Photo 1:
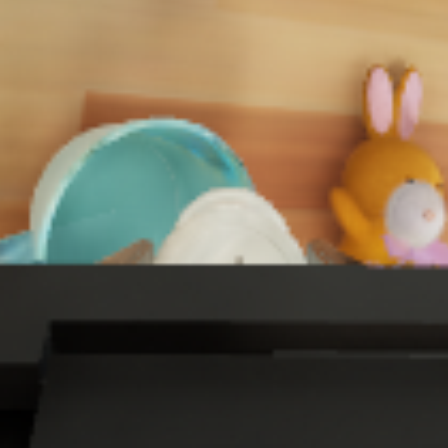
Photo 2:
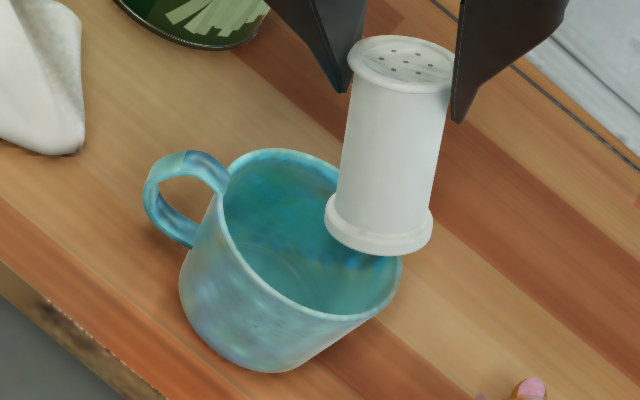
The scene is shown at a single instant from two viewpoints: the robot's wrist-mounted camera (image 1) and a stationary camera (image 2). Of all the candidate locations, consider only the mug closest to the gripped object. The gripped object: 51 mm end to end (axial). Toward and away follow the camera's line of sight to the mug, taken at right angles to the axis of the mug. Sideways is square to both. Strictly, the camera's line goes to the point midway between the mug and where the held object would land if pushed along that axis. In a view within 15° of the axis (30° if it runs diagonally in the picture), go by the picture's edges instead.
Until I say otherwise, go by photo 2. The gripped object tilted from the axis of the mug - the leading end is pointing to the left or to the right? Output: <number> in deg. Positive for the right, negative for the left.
26
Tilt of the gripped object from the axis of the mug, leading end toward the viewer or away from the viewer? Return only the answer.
Toward
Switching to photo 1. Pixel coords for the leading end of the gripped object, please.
(230, 254)
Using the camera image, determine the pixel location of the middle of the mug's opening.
(157, 243)
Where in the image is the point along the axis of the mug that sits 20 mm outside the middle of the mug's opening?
(188, 266)
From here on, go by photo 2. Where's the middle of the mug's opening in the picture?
(312, 230)
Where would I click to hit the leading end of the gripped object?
(377, 227)
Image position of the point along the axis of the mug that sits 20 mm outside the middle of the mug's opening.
(348, 187)
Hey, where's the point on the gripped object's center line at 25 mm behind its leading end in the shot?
(391, 148)
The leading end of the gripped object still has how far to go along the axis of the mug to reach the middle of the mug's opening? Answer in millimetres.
14.8 mm
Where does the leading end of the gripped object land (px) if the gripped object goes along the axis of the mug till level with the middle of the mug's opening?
(350, 257)
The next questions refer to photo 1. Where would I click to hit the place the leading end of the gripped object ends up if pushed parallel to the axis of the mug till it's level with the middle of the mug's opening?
(205, 239)
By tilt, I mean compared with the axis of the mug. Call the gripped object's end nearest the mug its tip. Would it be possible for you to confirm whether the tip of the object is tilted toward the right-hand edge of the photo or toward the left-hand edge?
It is tilted toward the right-hand edge.
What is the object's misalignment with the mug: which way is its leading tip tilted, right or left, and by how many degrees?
Right, 25 degrees
